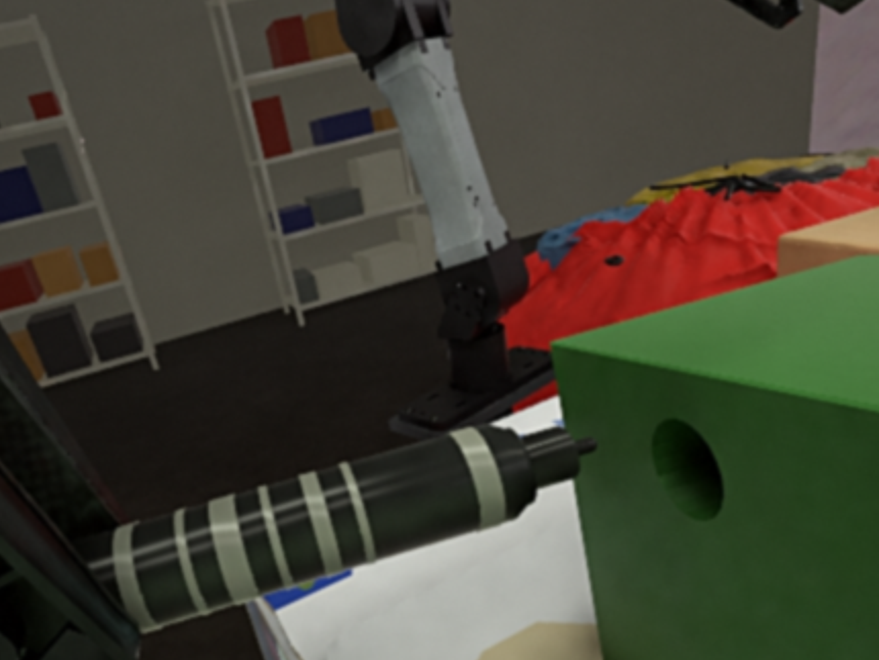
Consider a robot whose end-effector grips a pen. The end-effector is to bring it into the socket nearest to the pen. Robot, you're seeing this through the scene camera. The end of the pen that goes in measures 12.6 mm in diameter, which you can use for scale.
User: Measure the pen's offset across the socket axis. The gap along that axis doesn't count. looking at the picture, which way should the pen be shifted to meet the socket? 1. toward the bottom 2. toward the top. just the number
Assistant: 1

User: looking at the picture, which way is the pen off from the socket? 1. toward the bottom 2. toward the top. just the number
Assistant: 2
